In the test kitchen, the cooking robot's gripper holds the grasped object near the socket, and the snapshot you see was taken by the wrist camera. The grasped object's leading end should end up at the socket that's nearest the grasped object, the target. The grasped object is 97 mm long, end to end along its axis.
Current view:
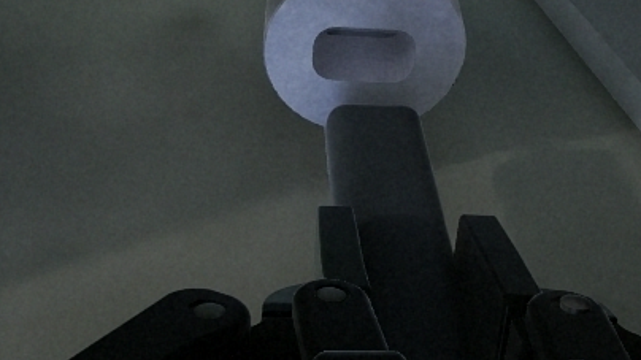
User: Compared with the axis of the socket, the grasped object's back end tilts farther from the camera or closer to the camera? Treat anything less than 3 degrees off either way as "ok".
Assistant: ok
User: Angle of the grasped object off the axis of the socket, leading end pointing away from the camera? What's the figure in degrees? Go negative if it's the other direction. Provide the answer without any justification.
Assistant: 1
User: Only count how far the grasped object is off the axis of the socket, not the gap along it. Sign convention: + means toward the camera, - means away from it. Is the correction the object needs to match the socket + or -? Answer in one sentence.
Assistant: The correction is +.
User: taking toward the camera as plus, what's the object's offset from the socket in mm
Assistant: -12.2 mm
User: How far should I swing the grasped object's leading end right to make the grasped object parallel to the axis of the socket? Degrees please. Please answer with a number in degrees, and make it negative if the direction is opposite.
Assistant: 4
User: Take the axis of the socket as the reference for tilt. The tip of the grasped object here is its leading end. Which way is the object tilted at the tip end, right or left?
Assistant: Left
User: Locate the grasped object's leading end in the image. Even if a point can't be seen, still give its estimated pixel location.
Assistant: (370, 118)
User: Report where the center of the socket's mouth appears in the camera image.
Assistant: (363, 55)
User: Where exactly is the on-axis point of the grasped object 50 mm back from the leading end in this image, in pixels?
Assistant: (395, 262)
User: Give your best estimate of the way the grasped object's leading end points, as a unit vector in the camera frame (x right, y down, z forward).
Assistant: [-0.04, -0.70, 0.71]
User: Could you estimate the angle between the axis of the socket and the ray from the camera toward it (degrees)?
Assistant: 35 degrees
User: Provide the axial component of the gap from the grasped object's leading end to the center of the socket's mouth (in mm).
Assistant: 10.5 mm
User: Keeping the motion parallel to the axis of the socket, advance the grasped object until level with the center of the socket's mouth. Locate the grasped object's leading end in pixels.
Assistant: (368, 93)
